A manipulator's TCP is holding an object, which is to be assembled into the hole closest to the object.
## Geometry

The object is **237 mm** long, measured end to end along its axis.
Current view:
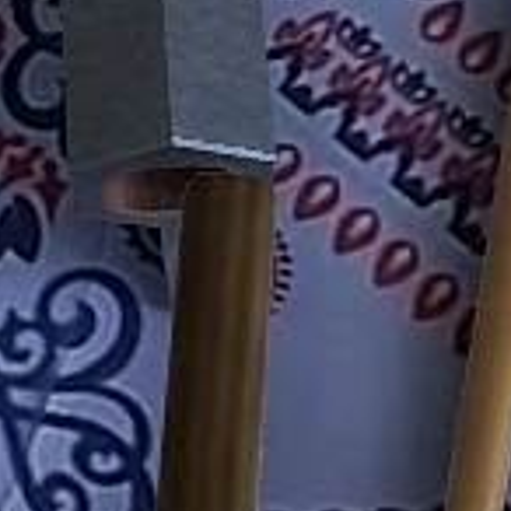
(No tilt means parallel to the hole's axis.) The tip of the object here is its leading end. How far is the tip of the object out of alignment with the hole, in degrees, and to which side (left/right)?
8 degrees, right
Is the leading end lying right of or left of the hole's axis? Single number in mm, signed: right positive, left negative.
4.5
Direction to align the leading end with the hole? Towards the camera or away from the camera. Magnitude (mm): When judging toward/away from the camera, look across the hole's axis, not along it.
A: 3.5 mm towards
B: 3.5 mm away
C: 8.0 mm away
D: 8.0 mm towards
C
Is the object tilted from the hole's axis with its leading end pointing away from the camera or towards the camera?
away
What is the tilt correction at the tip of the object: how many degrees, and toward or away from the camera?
5° toward the camera
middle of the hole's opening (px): [172, 189]
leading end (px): [230, 188]
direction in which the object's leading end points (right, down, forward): [0.07, -0.90, 0.43]
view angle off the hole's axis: 68°
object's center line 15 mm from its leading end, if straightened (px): [246, 378]
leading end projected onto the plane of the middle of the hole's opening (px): [227, 147]
